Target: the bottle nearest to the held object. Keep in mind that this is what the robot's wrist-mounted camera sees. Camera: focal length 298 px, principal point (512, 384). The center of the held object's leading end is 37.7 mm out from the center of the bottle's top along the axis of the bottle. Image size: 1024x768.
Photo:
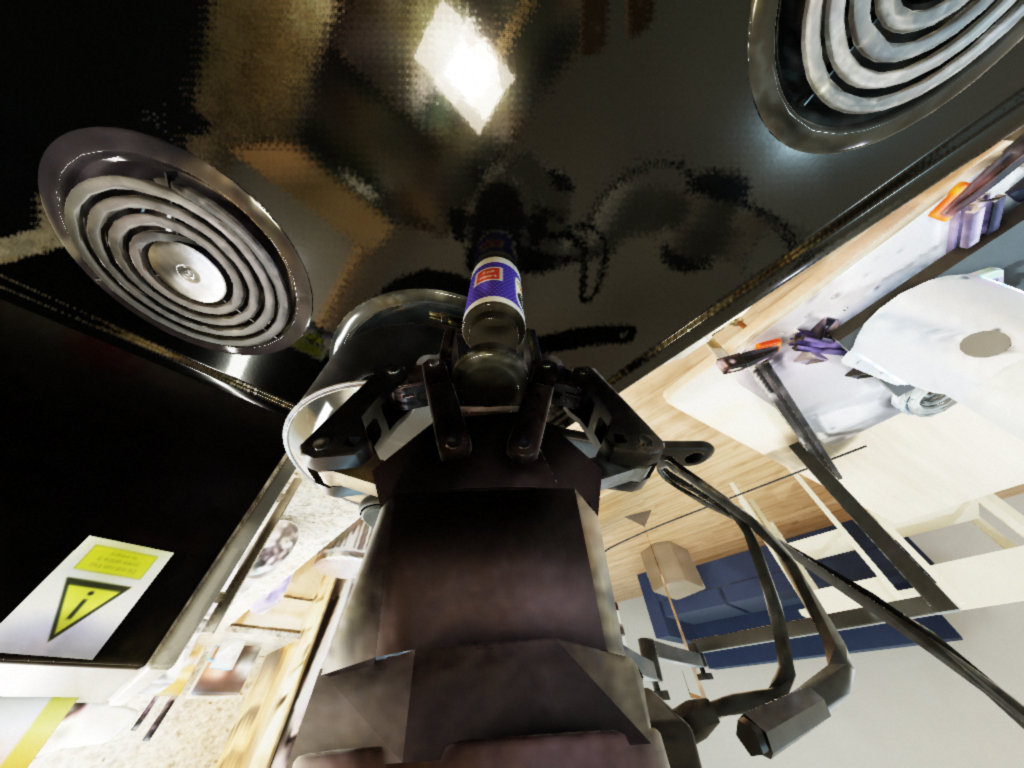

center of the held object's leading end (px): (491, 378)
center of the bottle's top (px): (493, 340)
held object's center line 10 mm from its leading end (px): (490, 385)
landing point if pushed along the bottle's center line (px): (492, 342)
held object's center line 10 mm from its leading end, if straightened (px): (490, 390)

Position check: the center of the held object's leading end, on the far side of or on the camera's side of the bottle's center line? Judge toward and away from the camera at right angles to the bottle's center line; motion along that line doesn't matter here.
far side

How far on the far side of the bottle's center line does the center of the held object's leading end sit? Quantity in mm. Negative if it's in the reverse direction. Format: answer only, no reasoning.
2

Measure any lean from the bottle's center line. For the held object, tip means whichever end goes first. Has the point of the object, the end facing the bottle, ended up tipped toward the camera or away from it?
Away from it
